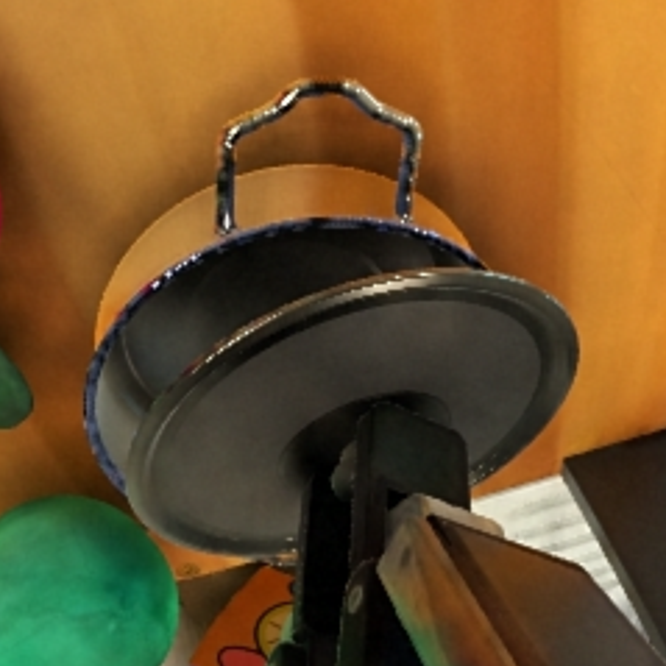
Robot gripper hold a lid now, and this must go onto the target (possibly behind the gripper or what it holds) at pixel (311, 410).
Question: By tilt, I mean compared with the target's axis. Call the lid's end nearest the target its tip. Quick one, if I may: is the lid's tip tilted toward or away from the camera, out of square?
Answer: Toward
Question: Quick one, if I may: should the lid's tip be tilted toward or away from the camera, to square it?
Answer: Away
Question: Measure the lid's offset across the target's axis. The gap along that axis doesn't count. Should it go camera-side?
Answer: No.
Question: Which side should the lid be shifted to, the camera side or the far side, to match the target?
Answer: The far side, 1.5 mm.
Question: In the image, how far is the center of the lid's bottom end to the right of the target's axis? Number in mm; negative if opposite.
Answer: 8.5
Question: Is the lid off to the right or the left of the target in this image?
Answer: The right
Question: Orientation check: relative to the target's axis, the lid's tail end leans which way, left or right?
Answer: Right
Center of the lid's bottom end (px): (360, 434)
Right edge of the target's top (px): (526, 350)
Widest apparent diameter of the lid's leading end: 474 px
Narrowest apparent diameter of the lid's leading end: 244 px
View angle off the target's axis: 47.9°
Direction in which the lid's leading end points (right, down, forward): [-0.33, -0.82, 0.46]
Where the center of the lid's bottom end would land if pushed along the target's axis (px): (347, 395)
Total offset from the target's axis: 8.6 mm
